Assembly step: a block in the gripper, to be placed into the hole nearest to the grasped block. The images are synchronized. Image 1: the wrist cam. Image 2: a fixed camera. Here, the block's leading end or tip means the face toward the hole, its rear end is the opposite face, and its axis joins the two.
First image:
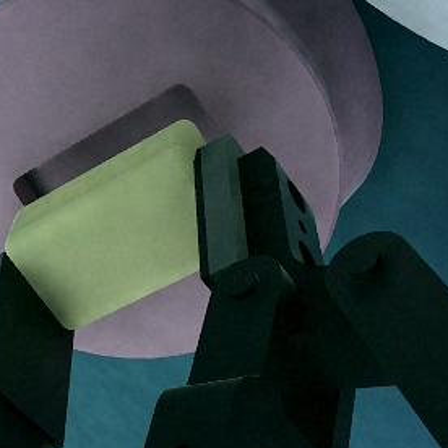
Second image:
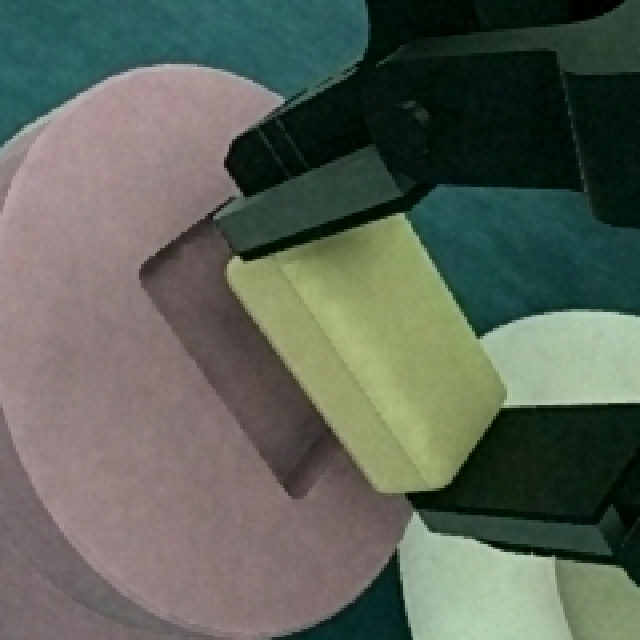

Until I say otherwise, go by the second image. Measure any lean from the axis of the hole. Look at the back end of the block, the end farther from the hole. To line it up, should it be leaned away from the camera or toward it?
Away

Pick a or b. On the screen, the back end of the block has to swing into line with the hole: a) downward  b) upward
a

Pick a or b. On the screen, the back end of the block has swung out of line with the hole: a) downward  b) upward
b

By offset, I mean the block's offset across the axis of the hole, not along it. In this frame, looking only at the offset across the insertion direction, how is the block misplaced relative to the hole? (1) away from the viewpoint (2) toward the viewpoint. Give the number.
1

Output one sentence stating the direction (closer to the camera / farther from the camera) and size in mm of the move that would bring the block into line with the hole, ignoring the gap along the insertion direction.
Move it 1.1 mm closer to the camera.

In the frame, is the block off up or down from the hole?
down

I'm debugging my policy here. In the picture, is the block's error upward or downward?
Downward
